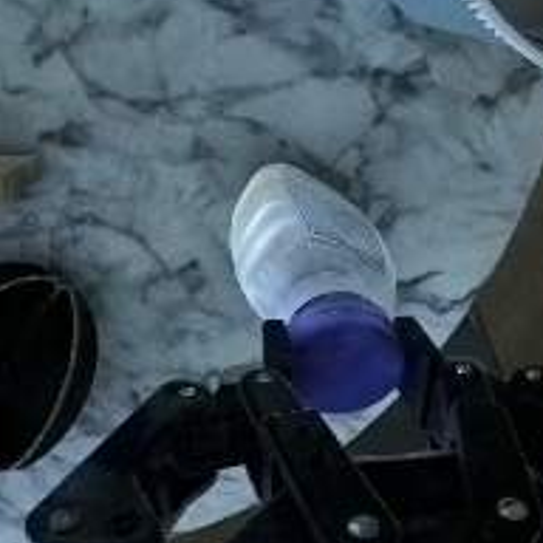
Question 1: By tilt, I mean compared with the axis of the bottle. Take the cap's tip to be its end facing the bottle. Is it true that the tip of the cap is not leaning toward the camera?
No
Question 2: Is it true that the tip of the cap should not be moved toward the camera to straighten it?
Yes
